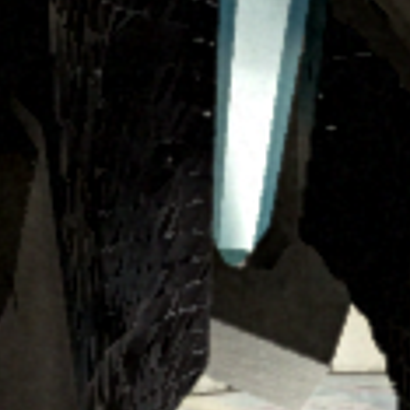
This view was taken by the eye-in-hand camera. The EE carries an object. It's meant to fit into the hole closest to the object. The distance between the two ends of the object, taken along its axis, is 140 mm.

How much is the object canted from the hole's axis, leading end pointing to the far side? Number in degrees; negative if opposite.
-6
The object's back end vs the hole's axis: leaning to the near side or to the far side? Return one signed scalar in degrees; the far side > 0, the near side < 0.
6
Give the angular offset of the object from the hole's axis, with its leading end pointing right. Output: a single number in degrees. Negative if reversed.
0
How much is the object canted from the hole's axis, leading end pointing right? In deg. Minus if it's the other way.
0
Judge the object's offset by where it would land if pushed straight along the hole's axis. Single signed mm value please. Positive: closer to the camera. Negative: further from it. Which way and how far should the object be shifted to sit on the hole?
-5
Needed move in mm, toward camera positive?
-5 mm
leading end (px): (232, 264)
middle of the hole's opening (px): (257, 240)
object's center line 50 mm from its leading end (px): (254, 60)
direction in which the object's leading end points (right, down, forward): [-0.06, 0.53, 0.84]
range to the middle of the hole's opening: 13.4 cm
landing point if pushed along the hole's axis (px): (231, 269)
